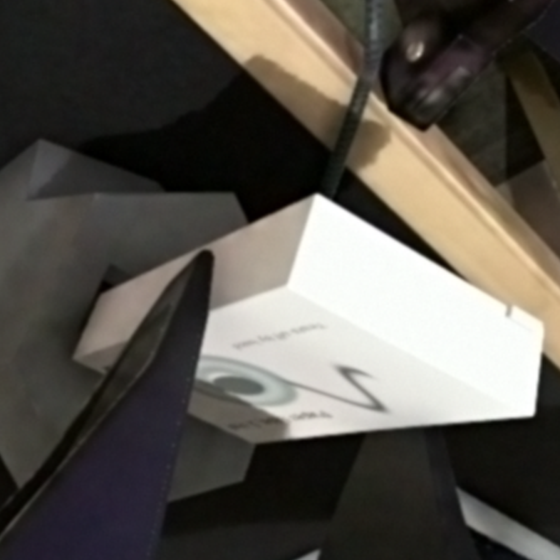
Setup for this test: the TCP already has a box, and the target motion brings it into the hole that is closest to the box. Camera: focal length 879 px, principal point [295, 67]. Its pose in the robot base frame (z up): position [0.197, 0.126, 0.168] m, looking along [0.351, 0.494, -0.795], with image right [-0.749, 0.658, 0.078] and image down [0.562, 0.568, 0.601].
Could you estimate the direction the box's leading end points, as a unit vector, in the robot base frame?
[0.88, 0.22, -0.41]
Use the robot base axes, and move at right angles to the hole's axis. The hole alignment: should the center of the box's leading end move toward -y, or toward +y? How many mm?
+y, 0.8 mm
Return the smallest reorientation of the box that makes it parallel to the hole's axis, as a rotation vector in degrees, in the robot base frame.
[-7, 6, -11]
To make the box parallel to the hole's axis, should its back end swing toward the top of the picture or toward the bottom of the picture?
down
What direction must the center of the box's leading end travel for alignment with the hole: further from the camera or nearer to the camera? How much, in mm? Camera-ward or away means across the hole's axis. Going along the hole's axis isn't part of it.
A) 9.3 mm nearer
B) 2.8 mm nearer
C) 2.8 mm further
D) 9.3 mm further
C
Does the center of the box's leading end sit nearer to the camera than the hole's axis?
yes
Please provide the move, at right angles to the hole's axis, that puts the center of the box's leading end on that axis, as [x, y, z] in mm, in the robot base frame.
[-3.6, 0.8, -5.9]
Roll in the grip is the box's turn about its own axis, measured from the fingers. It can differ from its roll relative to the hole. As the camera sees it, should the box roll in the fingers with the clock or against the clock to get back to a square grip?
with the clock
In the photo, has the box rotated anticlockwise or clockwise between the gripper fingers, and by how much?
It has rotated 2° anticlockwise between the fingers.
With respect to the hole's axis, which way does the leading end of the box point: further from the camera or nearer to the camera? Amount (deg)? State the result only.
further, 10°
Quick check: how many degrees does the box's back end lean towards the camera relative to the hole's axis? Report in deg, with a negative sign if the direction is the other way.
+10
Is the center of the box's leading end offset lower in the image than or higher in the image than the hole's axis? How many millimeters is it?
lower, 6.3 mm
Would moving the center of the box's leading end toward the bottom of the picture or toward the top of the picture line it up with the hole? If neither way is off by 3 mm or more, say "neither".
up
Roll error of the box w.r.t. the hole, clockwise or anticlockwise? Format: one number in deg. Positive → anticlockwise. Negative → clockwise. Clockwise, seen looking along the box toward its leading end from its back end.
-1
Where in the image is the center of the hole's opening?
[173, 341]
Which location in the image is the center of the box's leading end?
[177, 370]
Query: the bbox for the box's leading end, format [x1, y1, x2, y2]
[71, 293, 272, 445]
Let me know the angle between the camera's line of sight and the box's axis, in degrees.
27°
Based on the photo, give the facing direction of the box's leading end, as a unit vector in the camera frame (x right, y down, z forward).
[-0.55, 0.38, 0.75]
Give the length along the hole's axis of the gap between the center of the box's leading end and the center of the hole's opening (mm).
7.4 mm
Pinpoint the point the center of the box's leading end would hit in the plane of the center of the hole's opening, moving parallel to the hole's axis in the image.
[159, 368]
